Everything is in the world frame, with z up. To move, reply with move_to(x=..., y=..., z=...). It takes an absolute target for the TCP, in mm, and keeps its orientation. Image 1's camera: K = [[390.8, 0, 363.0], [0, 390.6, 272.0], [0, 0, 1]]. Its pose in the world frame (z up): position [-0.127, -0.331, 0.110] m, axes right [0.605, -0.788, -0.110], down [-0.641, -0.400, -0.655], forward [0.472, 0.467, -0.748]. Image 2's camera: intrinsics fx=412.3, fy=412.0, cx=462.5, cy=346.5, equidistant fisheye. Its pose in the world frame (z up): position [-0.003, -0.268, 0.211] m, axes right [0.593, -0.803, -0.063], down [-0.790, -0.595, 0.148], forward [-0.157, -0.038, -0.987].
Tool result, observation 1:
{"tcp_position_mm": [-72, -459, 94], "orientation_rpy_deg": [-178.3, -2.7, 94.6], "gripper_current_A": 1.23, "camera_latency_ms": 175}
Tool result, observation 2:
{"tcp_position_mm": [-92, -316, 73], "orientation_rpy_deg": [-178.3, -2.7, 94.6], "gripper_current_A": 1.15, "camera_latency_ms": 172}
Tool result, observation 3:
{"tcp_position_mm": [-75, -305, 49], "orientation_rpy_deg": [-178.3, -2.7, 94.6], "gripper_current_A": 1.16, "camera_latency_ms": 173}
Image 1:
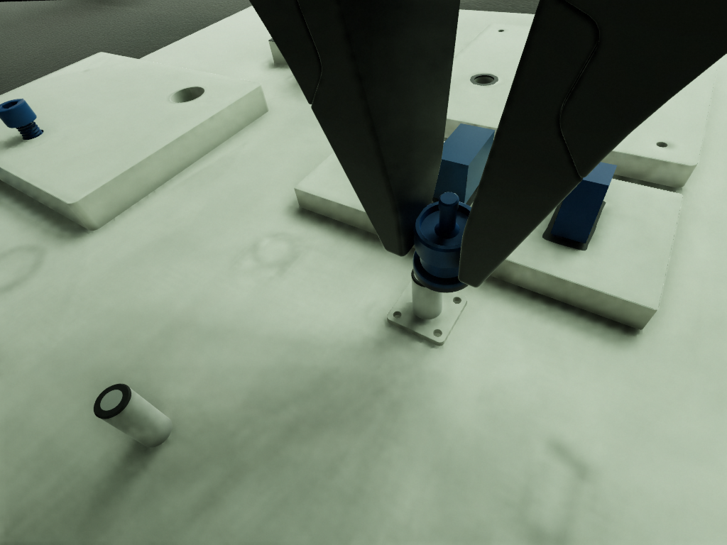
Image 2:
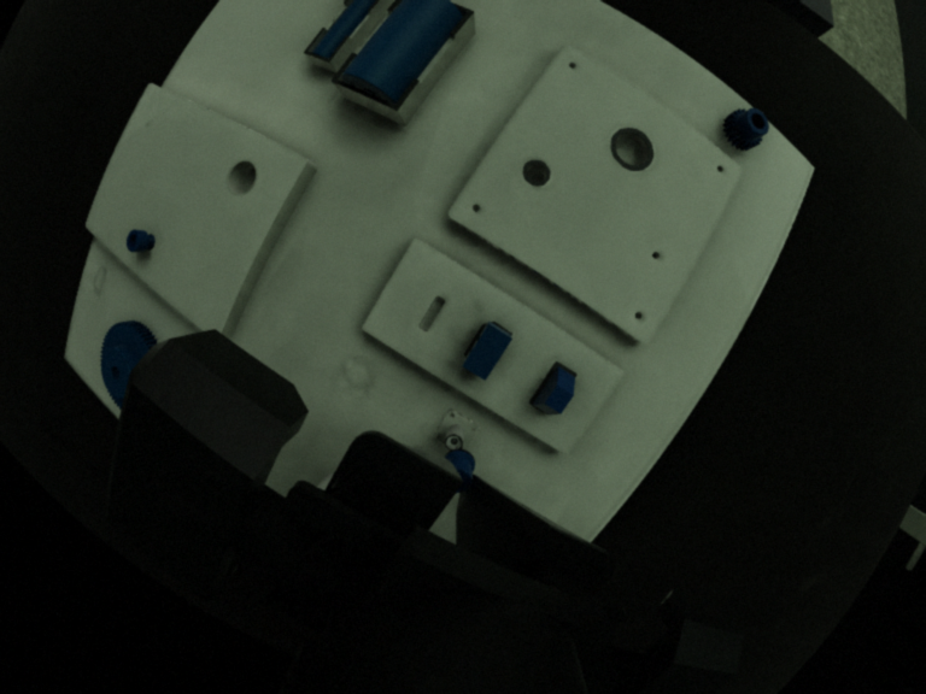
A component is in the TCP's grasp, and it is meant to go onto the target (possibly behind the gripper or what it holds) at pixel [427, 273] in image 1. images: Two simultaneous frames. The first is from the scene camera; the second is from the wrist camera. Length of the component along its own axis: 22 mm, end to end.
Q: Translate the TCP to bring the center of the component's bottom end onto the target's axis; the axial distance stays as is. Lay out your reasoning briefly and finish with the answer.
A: Now at [-75, -305, 49]
Move by [3, 6, 0]
x: -75 + 3 = -72
y: -305 + 6 = -299
z: 49 + 0 = 49
Answer: move_to(x=-72, y=-299, z=49)

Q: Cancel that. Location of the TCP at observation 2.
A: [-92, -316, 73]
